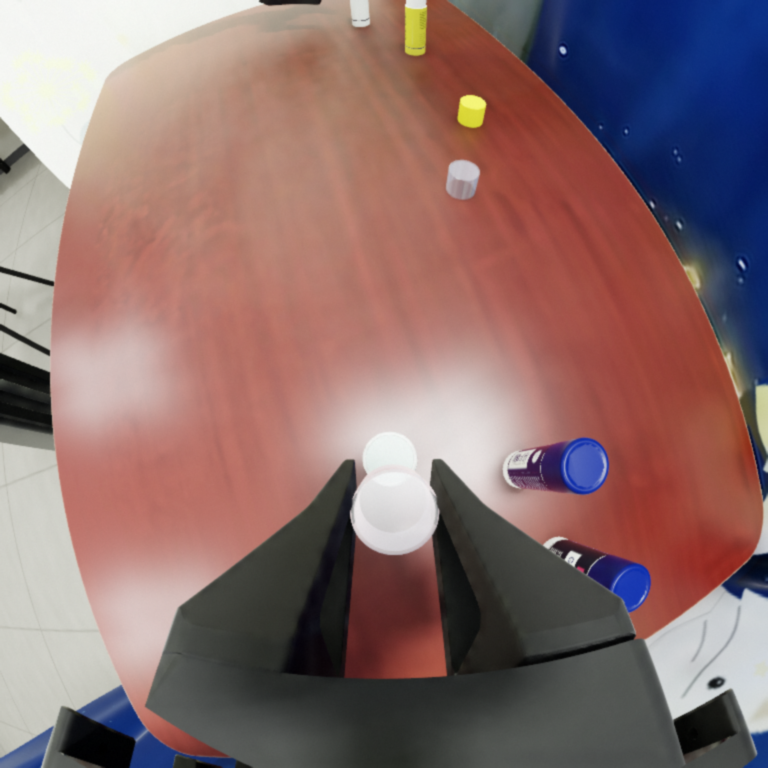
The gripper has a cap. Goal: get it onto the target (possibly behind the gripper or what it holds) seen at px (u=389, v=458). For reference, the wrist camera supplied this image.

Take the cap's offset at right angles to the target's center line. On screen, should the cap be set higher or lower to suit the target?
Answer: higher
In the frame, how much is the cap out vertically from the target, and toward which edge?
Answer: 15.3 mm, toward the bottom edge
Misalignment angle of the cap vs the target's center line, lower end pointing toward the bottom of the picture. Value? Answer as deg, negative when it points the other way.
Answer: -4
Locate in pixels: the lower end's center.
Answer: (393, 500)
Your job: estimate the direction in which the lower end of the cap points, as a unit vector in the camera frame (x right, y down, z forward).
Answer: [0.00, 0.15, 0.99]
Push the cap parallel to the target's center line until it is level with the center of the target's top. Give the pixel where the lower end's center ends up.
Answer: (393, 495)
